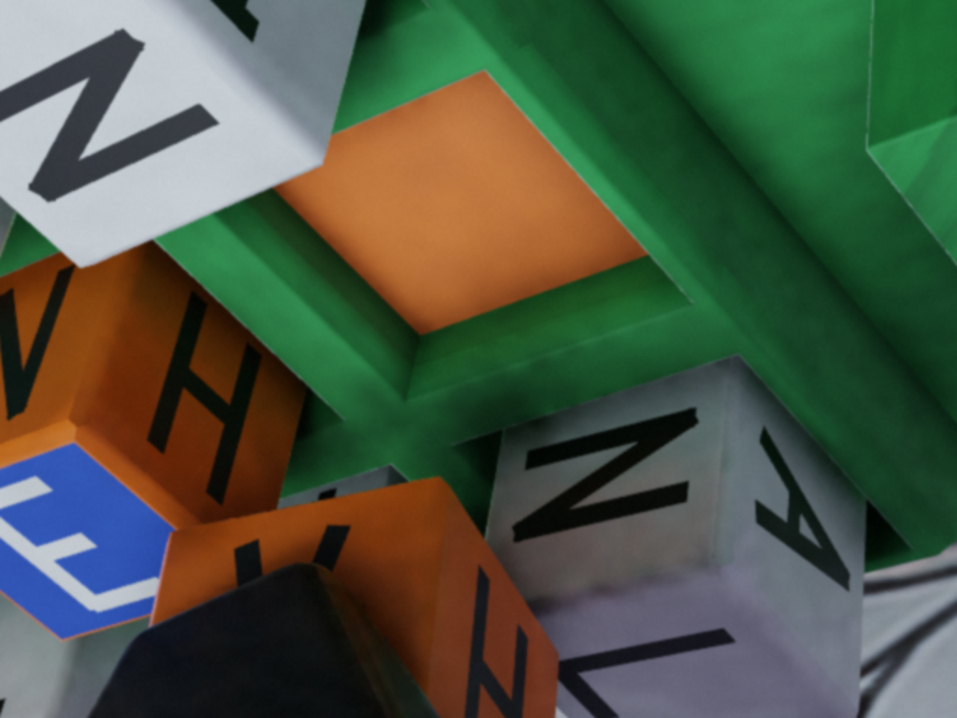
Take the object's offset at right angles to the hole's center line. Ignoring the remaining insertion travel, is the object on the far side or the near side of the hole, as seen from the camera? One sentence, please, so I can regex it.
It is on the far side.
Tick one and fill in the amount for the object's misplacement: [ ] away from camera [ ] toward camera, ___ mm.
Away from camera, 14.1 mm
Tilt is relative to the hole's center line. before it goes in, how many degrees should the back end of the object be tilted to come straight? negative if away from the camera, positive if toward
-4°
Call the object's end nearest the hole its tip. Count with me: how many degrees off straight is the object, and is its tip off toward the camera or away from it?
4 degrees, away from the camera.
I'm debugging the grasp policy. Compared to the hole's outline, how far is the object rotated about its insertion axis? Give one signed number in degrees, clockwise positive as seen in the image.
12°
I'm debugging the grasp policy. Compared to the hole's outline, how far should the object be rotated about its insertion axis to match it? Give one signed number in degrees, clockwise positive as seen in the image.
-12°
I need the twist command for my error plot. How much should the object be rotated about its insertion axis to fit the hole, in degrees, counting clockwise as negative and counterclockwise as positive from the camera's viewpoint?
12°
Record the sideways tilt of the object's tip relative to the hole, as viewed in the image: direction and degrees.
Left, 3°
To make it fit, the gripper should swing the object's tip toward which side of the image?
Right
